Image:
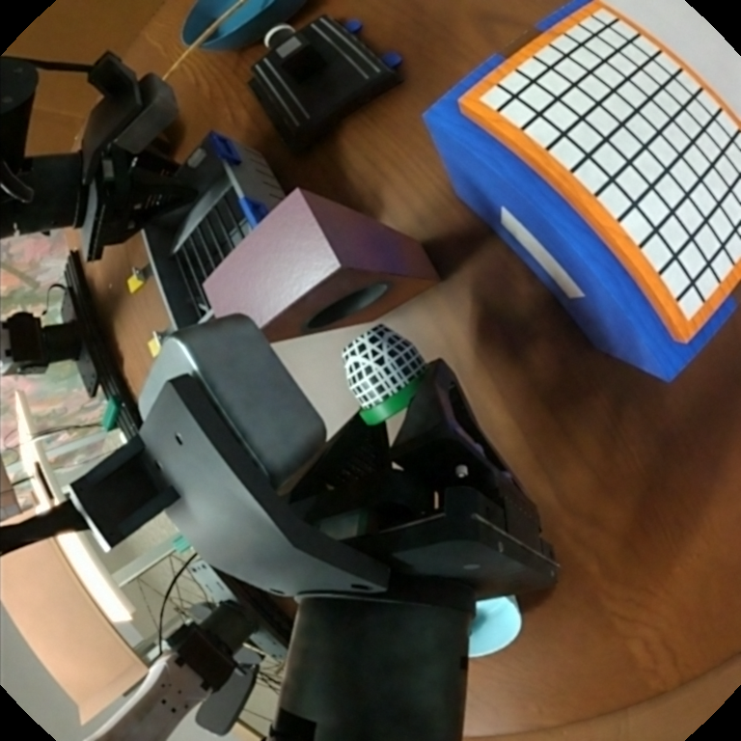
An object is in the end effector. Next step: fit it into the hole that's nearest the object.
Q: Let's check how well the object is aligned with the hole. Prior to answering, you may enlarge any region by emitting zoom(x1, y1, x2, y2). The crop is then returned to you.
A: zoom(260, 200, 470, 410)
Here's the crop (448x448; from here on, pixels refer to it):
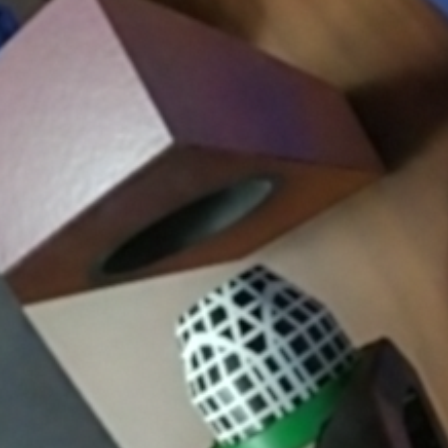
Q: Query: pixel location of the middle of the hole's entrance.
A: [186, 229]
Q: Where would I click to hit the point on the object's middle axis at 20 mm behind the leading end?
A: [266, 363]
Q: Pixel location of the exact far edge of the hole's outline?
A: [194, 244]
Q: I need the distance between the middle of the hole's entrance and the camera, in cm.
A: 16.8 cm
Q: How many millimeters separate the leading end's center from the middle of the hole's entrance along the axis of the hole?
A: 17 mm
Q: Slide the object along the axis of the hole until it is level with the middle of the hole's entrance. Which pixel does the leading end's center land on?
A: [185, 232]
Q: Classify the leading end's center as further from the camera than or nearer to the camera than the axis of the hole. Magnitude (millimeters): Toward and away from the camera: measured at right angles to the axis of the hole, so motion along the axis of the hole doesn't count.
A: Unclear from this view: somewhere between 2 mm nearer and 9 mm further. A closer look or another angle would help.
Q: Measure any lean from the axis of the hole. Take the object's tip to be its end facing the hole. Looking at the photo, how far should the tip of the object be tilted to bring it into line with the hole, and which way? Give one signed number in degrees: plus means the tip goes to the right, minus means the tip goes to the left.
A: 8°
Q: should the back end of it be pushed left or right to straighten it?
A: left
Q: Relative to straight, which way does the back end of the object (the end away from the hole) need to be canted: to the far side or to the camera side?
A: Camera side
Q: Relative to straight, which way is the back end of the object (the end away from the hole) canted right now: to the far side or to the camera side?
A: Far side
